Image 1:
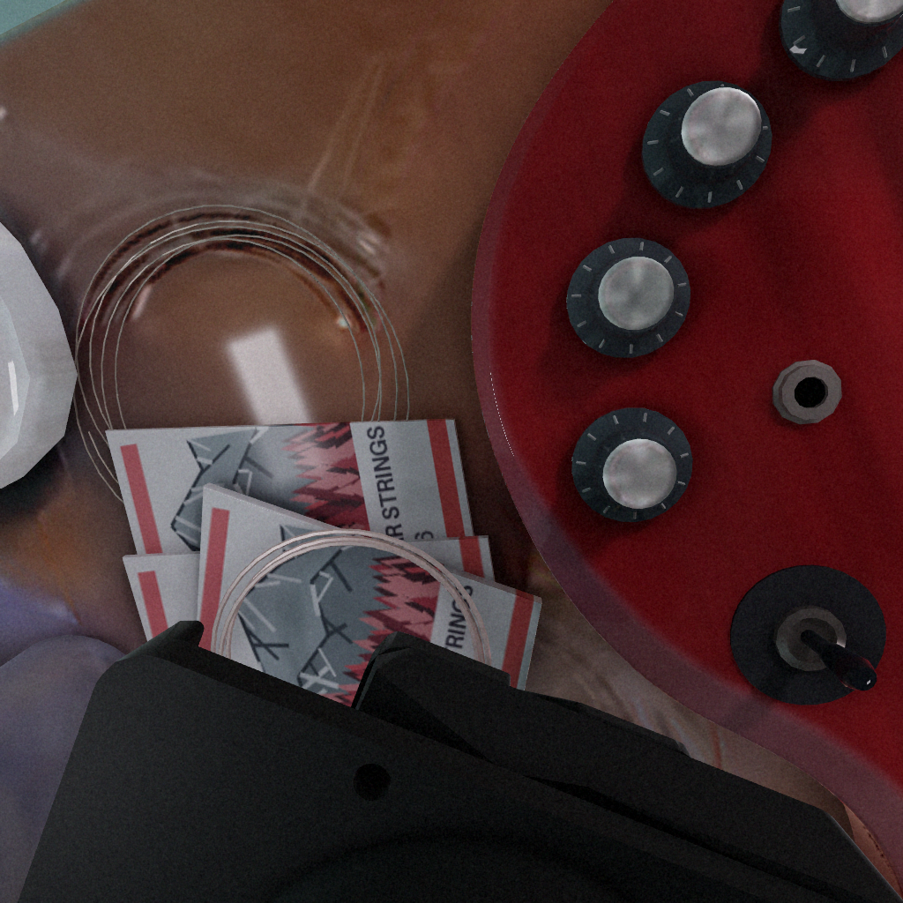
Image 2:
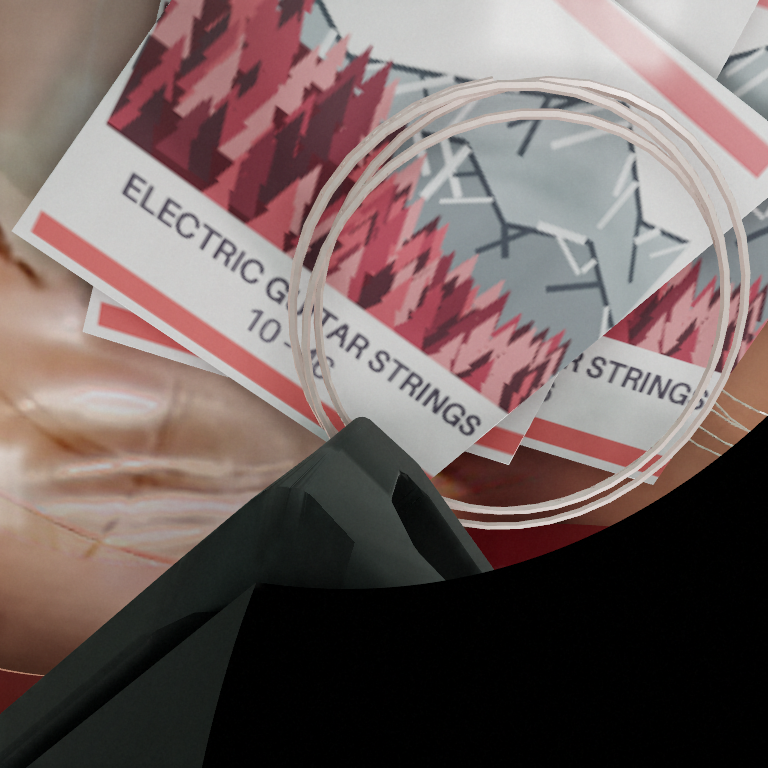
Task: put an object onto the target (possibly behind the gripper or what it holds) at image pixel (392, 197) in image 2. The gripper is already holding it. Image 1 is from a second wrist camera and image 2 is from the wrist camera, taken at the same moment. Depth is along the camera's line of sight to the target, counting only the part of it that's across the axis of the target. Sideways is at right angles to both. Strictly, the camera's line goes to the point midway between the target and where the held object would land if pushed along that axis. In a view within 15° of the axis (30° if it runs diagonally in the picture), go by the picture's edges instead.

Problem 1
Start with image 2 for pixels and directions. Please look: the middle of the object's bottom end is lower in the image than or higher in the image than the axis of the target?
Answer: lower

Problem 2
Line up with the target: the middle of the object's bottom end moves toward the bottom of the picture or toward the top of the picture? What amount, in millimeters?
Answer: 16.5 mm up

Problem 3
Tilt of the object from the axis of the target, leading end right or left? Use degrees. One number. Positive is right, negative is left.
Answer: -1

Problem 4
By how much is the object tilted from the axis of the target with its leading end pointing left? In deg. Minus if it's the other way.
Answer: 1
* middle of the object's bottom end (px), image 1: (346, 663)
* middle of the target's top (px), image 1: (347, 703)
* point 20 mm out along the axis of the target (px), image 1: (330, 742)
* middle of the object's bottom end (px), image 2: (513, 319)
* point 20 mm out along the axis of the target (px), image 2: (387, 205)
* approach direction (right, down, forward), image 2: [0.05, -0.35, 0.94]
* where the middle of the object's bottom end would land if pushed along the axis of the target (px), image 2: (493, 287)
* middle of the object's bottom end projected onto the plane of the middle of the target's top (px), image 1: (366, 622)
